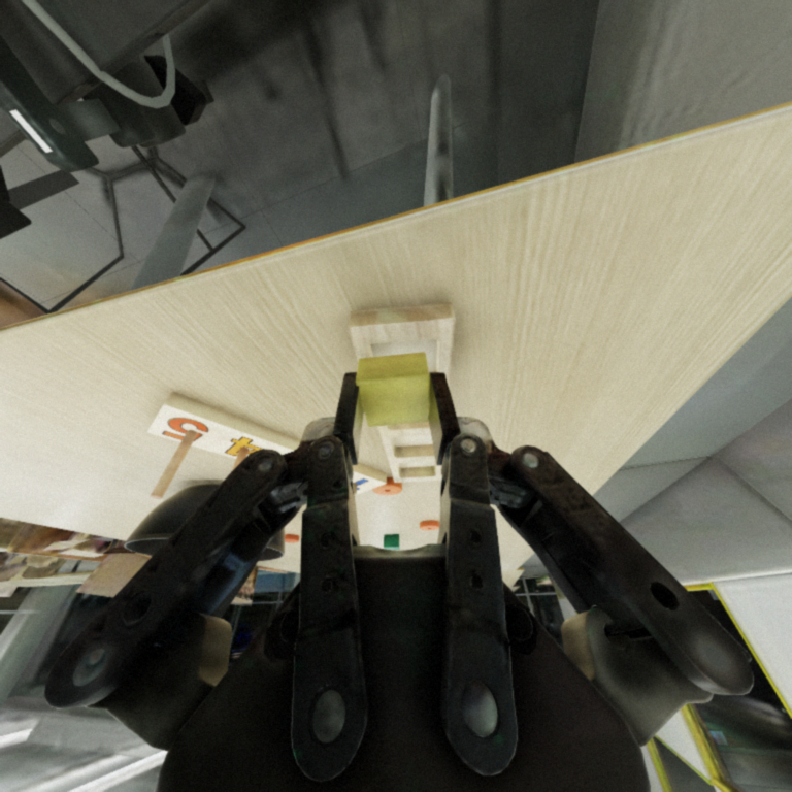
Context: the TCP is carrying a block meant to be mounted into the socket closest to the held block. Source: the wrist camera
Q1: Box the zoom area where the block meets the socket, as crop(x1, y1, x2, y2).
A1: crop(270, 260, 460, 450)
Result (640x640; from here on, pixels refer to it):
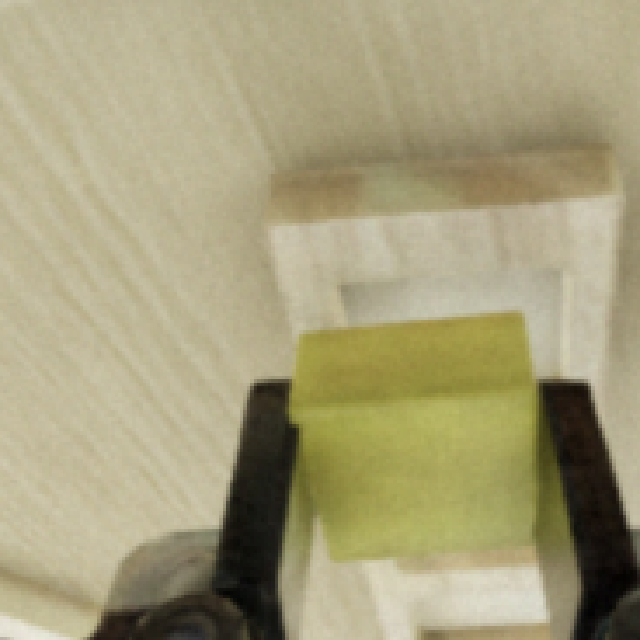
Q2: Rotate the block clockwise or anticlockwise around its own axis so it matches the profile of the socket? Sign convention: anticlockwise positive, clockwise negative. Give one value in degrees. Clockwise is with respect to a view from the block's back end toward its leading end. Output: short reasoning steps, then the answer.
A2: Across its leading end, its midline runs from (318, 411) to (528, 391)
Matched to the socket, that would run from (317, 410) to (528, 392)
So it's rolled about 1° anticlockwise
Answer: -1
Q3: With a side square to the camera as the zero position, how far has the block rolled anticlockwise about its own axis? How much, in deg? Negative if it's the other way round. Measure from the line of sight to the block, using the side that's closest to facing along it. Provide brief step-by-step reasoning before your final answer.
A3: Across its leading end, its midline runs from (318, 411) to (528, 391)
Square to the camera, that would run from (316, 404) to (527, 399)
So it's rolled about 6° anticlockwise
Answer: 6
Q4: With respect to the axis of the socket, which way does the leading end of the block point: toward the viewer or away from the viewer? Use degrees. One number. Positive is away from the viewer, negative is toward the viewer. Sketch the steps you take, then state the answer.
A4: Leading end at (422, 401)
10 mm back along its center line: (423, 449)
If it were straight, that would be at (423, 454)
The difference has a component of 5.2 px toward the viewer
At about 4.47 px/mm, that's 5.2 / 4.47 = 1.2 mm
Its back end leans asin(1.2 / 10) = 7° that way, so its leading end points away from the viewer
Answer: 7
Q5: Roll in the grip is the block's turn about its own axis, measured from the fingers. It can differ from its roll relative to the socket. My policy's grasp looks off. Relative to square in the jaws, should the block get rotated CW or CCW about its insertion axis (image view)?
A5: CW
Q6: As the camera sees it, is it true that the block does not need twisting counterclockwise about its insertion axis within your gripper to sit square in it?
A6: Yes
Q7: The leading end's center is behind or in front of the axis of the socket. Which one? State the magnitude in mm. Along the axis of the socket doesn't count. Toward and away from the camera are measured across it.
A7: In front, 14.0 mm
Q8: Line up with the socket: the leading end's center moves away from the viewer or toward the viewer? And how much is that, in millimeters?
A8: Away, 14.0 mm
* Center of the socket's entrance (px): (456, 361)
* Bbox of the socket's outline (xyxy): [323, 264, 574, 439]
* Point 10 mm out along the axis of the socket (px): (458, 403)
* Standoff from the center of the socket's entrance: 21.8 mm
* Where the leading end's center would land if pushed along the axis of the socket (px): (420, 302)
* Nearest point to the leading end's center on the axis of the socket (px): (461, 459)
